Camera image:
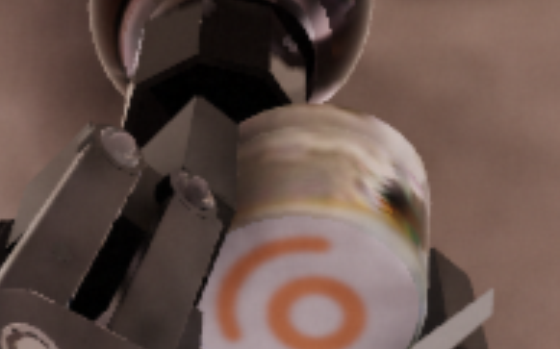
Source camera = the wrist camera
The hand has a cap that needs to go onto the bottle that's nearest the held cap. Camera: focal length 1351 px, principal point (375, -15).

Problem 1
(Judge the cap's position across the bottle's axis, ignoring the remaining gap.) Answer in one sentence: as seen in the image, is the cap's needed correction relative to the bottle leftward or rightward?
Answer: Its needed correction is leftward.
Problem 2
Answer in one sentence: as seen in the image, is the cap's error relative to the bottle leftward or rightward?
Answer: Its error is rightward.
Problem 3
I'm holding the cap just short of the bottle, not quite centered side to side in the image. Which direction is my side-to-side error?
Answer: Rightward.
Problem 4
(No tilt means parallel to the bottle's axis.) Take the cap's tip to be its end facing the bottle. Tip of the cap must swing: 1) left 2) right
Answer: 1
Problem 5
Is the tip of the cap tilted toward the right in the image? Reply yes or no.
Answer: yes
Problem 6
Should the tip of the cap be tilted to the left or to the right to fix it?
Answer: The tip should be tilted to the left.
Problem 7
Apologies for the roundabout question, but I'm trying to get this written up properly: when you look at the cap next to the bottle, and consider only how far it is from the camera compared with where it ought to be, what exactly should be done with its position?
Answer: Move it closer to the camera
